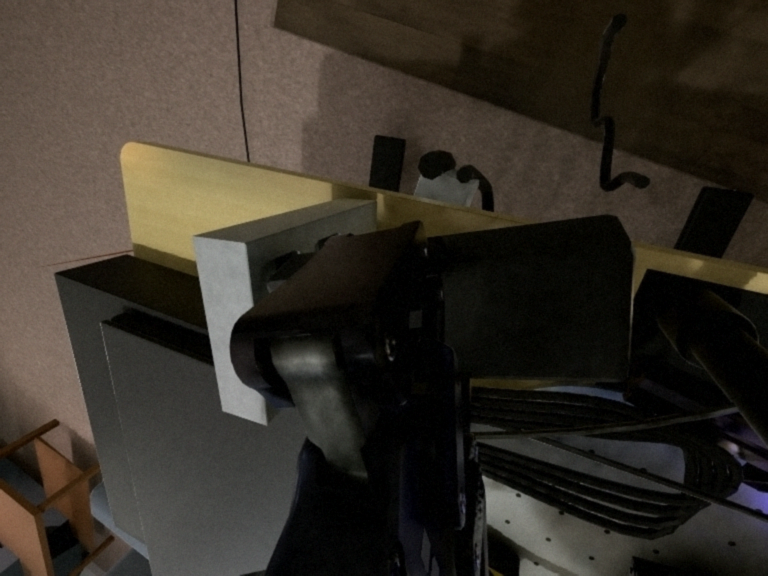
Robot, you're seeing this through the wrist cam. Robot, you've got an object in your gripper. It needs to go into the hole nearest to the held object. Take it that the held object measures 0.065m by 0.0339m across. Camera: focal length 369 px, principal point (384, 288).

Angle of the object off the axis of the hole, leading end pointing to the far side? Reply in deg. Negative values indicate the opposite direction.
+5

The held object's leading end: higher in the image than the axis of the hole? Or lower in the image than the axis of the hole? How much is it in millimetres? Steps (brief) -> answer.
Leading end at (299, 314), hole at (286, 311)
Gap along the axis ≈ 12.3 mm
Pushed straight in, it lands at (281, 311)
Its miss has a component of 1.0 px toward the bottom of the picture
Scale that way ≈ 1.7 px/mm
Offset = 1.0 / 1.7 = 0.6 mm
Answer: lower, 0.6 mm

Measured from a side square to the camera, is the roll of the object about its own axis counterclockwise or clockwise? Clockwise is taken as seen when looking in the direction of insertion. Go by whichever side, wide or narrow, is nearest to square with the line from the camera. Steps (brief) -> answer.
Across its leading end, its midline runs from (278, 267) to (317, 356)
Square to the camera, that would run from (297, 261) to (301, 369)
So it's rolled about 33° counterclockwise
Answer: counterclockwise

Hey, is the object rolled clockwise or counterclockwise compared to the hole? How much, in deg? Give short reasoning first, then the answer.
Across its leading end, its midline runs from (278, 267) to (317, 356)
Matched to the hole, that would run from (285, 263) to (312, 362)
So it's rolled about 12° counterclockwise
Answer: counterclockwise, 12 deg

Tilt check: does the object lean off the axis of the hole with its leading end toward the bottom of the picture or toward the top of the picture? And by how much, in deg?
down, 12 deg

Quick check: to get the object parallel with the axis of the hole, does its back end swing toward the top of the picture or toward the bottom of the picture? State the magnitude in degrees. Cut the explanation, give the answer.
down, 12 deg

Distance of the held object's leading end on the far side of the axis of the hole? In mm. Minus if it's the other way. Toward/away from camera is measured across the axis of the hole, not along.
-4.7

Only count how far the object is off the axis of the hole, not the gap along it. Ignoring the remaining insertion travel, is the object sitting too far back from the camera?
No.

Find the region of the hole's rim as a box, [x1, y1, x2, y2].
[259, 247, 307, 376]

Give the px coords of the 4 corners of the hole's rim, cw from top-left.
(259, 265), (300, 247), (307, 346), (271, 376)

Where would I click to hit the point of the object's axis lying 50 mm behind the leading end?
(378, 310)
